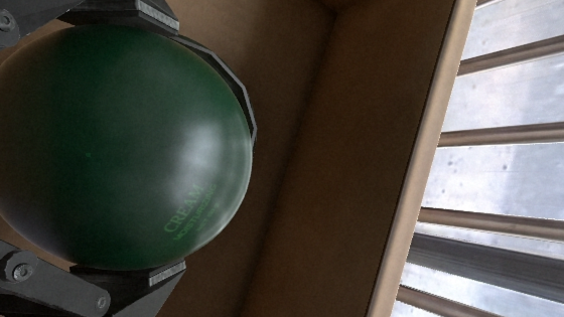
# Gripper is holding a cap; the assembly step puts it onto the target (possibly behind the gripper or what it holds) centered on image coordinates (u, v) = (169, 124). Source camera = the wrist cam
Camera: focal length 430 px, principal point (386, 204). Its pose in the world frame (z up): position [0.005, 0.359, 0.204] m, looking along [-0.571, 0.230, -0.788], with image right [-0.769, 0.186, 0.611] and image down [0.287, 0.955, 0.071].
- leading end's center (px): (128, 151)
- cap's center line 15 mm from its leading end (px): (110, 152)
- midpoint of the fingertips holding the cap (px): (161, 148)
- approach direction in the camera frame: [-0.61, -0.07, 0.79]
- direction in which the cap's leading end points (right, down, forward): [-0.23, -0.14, 0.96]
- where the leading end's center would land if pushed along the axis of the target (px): (118, 153)

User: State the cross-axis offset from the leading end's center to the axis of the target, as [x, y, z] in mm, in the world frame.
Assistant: [-20.0, -7.2, 0.0]

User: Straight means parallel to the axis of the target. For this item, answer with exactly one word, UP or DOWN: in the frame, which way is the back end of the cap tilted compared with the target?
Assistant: DOWN

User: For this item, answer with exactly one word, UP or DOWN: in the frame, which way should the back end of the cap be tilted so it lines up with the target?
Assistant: UP

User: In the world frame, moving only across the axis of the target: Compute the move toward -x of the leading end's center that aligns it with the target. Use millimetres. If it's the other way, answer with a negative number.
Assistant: 20

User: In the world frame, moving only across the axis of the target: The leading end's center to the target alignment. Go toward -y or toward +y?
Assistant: -y

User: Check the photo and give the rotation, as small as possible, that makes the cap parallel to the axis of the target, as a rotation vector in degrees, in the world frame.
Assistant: [-3, -24, 0]

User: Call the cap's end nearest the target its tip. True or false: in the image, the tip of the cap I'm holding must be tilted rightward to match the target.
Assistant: False

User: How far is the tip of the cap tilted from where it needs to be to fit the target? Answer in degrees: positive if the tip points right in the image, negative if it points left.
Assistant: +24°

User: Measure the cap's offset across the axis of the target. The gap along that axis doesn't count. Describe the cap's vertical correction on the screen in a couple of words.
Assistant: Move it up
